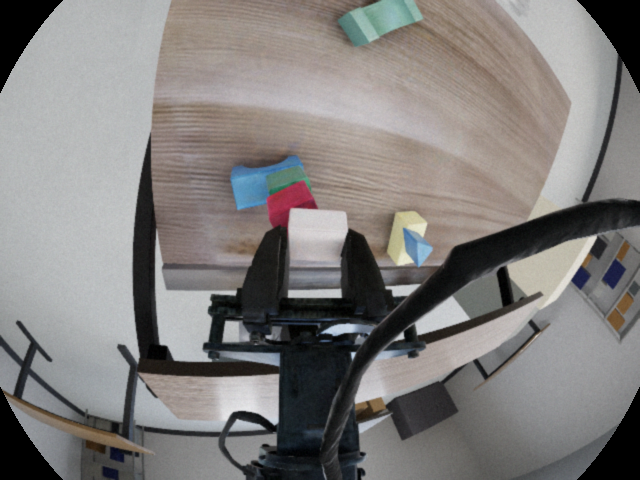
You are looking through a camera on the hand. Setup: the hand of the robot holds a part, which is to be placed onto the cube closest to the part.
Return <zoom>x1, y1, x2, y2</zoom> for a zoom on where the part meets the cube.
<zoom>220, 120, 380, 280</zoom>
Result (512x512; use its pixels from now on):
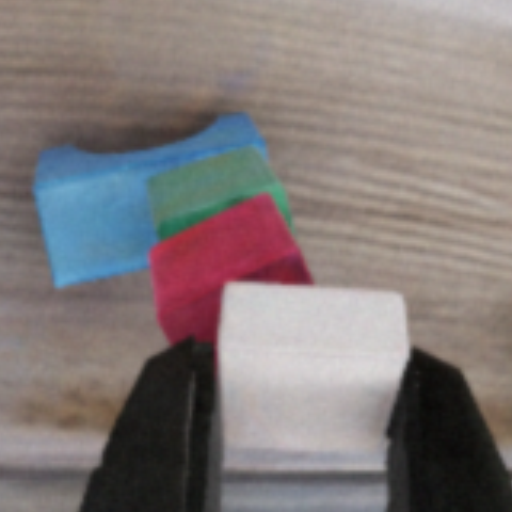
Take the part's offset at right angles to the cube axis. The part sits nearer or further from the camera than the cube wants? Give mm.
Nearer, 2 mm.
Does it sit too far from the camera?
No.
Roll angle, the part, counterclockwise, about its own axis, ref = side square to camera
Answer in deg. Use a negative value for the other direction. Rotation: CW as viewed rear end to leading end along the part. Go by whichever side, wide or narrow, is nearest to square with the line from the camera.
-4
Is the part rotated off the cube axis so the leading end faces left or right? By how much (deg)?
Right, 19 degrees
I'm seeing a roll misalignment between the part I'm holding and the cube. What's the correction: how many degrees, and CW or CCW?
23° CCW
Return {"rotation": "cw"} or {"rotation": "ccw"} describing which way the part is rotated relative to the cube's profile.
{"rotation": "cw"}
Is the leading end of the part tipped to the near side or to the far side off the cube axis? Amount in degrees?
Near side, 13 degrees
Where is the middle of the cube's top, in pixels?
(256, 343)
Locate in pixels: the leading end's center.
(307, 339)
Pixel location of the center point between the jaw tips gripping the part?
(306, 382)
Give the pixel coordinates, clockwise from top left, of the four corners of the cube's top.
(152, 316), (299, 246), (351, 368), (219, 429)
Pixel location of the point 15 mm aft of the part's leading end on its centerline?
(306, 406)
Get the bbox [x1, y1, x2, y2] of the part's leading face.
[223, 278, 403, 390]
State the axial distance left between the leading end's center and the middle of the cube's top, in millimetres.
8 mm
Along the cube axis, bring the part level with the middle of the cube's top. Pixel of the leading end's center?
(297, 316)
